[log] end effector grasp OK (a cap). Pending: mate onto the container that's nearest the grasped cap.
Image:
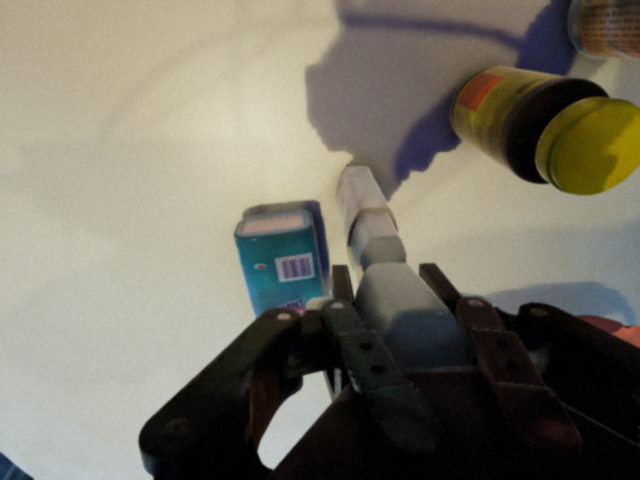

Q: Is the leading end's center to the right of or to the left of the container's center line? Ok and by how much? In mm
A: 4 mm left
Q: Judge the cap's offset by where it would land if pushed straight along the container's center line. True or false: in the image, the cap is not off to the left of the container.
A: False
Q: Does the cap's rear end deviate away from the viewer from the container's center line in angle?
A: No
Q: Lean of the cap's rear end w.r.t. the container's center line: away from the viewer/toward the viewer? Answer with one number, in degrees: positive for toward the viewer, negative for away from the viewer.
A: 15
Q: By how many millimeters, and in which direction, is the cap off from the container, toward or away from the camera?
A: 3 mm toward the camera
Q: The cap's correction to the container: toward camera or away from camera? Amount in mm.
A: Away from camera, 3 mm.
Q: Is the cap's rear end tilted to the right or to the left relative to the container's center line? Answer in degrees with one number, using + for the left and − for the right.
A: -5
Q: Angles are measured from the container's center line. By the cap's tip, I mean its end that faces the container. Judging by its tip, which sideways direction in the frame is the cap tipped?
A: Left
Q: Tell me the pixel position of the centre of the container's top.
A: (382, 270)
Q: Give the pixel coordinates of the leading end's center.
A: (387, 314)
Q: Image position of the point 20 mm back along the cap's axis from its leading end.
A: (400, 339)
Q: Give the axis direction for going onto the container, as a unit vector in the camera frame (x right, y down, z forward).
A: [-0.05, -0.50, 0.86]
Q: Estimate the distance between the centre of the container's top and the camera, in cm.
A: 18.2 cm
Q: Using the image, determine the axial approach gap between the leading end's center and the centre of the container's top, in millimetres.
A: 33
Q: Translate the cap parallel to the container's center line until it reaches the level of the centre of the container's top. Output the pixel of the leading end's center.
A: (373, 268)
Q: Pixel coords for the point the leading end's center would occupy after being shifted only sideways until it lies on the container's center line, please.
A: (398, 316)
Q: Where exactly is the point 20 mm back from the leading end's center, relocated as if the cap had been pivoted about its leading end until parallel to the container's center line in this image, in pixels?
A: (398, 351)
